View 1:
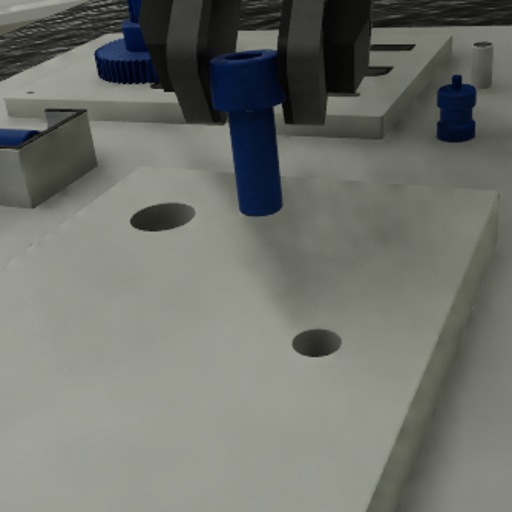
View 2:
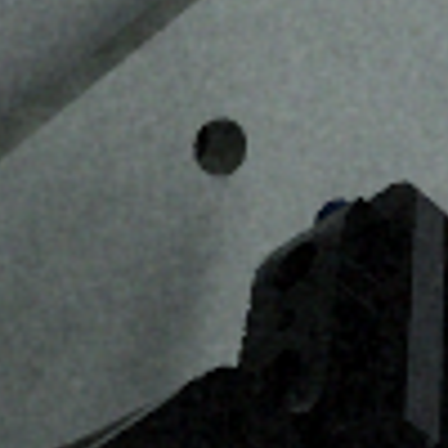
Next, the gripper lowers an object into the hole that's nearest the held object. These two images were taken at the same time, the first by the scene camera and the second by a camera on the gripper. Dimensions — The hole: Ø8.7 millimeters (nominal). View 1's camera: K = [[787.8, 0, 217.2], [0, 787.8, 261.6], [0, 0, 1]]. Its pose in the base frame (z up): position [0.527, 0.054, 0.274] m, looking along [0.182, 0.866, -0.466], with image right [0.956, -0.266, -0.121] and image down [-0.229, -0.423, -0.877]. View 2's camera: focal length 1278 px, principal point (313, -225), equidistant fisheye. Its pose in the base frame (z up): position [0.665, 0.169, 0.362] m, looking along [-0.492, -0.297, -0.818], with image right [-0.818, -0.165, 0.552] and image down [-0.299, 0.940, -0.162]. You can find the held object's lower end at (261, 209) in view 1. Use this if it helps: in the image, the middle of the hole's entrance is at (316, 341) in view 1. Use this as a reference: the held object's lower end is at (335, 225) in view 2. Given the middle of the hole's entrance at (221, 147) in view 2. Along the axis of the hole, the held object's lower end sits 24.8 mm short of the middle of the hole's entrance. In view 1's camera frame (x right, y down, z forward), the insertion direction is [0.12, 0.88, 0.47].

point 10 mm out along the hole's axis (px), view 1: (313, 295)
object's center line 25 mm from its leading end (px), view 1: (245, 66)
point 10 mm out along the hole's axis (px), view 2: (255, 153)
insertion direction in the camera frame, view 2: [-0.55, 0.16, 0.82]
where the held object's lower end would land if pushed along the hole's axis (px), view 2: (243, 204)
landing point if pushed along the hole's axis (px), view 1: (273, 327)
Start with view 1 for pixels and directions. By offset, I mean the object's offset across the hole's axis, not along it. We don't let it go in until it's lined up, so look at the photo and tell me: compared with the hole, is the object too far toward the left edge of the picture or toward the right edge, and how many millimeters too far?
Toward the left edge, 7.8 mm
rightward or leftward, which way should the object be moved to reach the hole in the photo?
rightward
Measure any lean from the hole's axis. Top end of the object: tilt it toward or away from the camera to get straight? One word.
toward
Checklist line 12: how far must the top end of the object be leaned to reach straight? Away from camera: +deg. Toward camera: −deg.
-5°
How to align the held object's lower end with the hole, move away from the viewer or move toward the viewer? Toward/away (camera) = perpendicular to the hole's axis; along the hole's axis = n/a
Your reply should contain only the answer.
toward
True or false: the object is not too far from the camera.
False
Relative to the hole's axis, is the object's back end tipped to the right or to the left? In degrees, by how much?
0 degrees
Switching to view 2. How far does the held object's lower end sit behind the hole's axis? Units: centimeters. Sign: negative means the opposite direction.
0.59
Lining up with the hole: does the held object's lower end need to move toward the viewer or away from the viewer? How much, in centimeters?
toward, 0.59 cm
